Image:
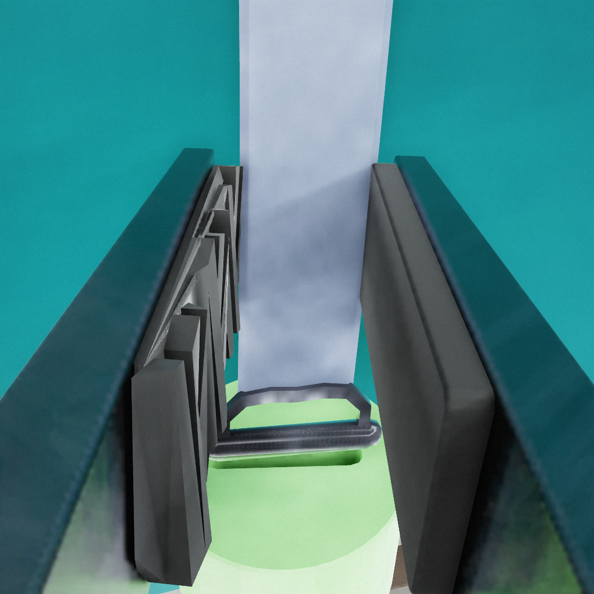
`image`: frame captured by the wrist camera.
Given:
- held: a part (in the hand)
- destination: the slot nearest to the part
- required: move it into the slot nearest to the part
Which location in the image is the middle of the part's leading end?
[292, 451]

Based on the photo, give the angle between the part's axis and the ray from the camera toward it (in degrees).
48 deg

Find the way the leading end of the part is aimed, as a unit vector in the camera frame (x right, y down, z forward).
[0.01, 0.88, 0.47]

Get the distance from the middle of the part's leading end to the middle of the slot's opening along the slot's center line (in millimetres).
15.9 mm

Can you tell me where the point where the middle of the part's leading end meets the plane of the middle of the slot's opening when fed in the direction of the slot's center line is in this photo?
[293, 513]

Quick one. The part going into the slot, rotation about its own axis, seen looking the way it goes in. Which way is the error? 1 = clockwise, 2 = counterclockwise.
2

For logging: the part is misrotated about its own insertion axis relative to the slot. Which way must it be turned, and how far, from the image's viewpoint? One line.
clockwise 4 degrees

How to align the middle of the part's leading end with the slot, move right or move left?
left

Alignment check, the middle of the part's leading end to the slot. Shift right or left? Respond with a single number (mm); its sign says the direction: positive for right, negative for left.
-1.5

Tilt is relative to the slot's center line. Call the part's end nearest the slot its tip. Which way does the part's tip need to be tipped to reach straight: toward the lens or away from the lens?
Away from the lens, by 9°.

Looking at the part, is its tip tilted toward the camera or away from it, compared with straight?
toward

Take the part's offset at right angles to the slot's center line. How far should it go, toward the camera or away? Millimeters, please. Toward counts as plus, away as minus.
-12.2 mm

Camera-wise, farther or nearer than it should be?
Nearer
